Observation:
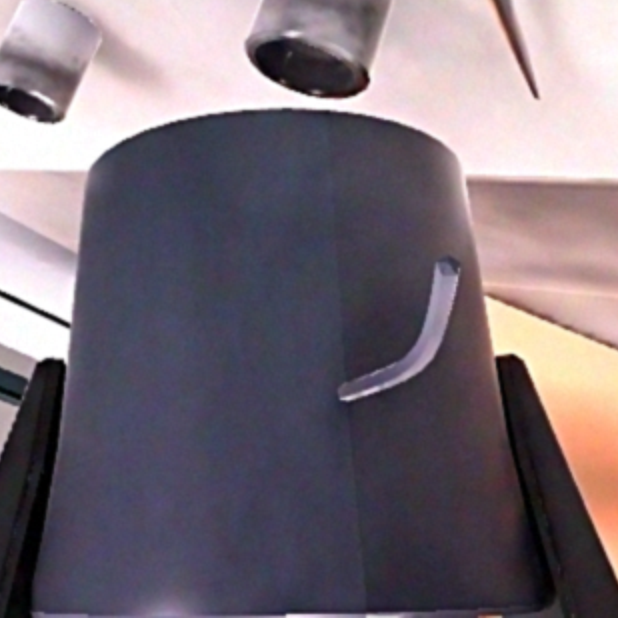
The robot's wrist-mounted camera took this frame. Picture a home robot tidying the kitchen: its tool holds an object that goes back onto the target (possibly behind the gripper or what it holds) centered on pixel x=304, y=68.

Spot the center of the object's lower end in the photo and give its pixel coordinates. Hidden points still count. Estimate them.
(274, 189)
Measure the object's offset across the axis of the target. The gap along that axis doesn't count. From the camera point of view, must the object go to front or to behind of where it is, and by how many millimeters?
To front, 11.2 mm
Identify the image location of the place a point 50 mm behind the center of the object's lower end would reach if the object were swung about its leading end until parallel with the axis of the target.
(143, 582)
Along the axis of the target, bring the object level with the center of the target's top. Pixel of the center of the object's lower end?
(302, 102)
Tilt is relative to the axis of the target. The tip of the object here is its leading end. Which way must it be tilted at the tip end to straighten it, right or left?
right
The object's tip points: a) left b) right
a
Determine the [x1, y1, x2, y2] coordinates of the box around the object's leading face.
[85, 107, 462, 246]
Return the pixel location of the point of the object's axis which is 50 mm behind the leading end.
(287, 609)
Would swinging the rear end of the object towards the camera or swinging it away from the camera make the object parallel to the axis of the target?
Away
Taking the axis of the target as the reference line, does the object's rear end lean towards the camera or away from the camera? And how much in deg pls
Towards, 5 degrees
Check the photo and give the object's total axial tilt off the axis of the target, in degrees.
20 degrees
